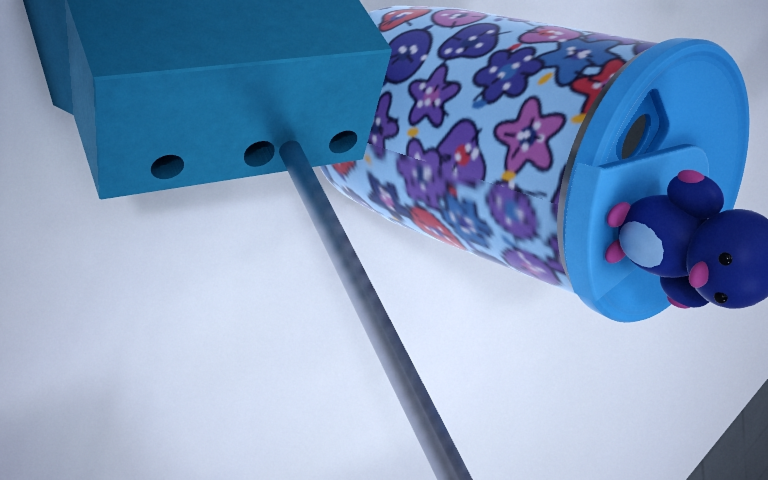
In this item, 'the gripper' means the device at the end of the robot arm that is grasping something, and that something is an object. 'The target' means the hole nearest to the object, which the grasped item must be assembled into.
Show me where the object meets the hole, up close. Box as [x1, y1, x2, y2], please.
[200, 90, 350, 240]
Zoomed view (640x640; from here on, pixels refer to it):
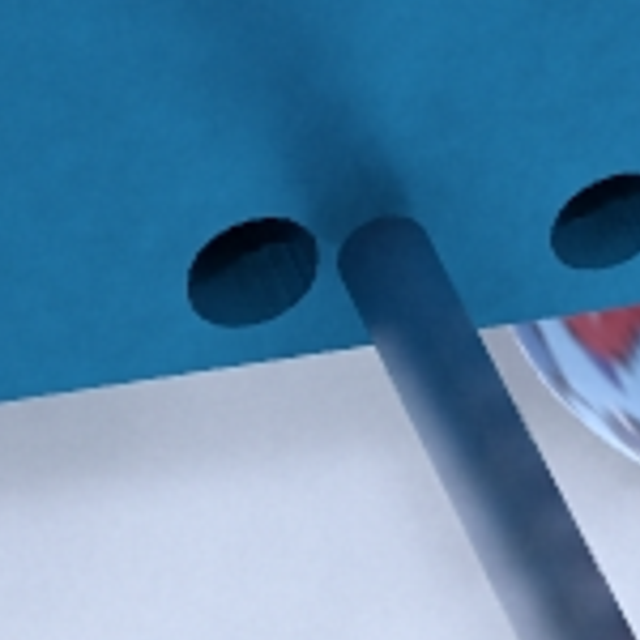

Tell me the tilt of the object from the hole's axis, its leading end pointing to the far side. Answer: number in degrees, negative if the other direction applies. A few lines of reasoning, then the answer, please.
If it were straight, the object would be seen about 49° from end-on
It's seen about 40° from end-on
Its rear end leans 49 - 40 = 9° to the near side, so its leading end points to the far side
So: 9

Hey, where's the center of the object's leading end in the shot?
[382, 252]

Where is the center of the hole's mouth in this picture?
[253, 273]

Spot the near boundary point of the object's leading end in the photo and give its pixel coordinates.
[366, 218]

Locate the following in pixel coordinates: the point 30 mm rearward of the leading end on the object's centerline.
[542, 556]

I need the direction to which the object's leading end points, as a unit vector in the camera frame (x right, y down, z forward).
[-0.38, -0.64, 0.67]

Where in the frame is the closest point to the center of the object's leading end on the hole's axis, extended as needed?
[269, 307]

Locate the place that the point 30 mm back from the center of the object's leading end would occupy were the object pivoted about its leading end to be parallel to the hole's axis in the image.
[560, 606]

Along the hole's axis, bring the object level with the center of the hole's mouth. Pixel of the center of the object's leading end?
[365, 219]
